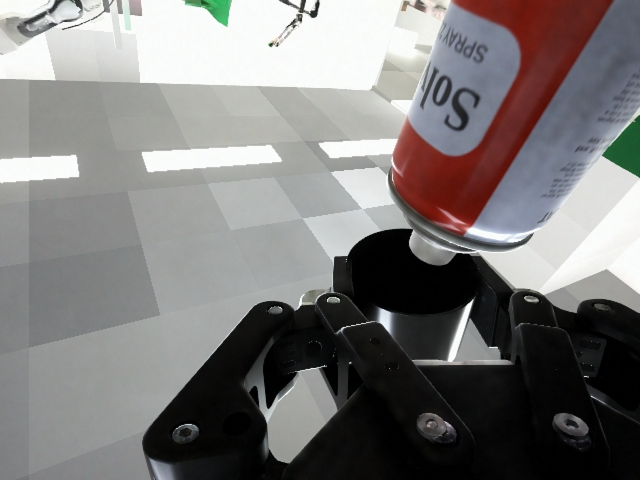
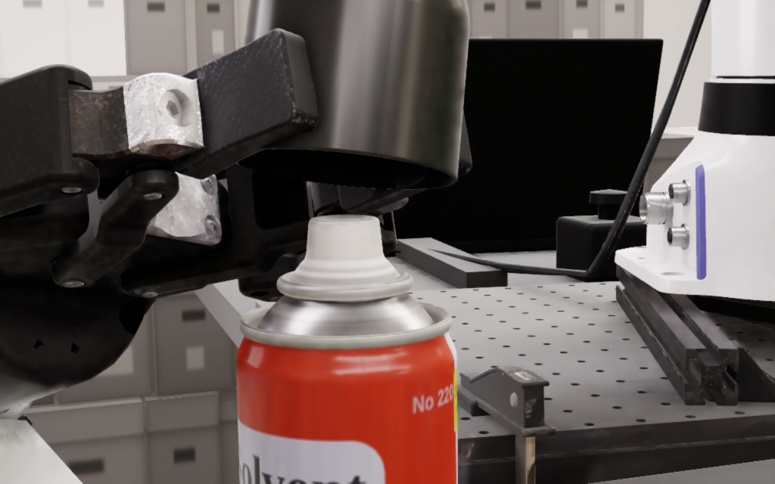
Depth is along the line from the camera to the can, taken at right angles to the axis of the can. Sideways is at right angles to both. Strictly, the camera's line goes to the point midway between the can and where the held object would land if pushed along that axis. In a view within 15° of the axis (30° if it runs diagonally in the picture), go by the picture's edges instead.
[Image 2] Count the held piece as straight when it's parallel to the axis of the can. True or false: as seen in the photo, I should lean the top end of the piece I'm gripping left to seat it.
True
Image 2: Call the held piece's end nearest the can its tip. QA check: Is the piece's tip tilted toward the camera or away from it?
The tip is tilted 13° toward the camera.
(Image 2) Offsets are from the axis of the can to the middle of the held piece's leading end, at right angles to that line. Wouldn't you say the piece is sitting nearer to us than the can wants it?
Yes
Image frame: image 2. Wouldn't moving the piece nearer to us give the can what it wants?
No
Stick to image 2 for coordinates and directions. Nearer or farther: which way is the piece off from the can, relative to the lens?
Nearer
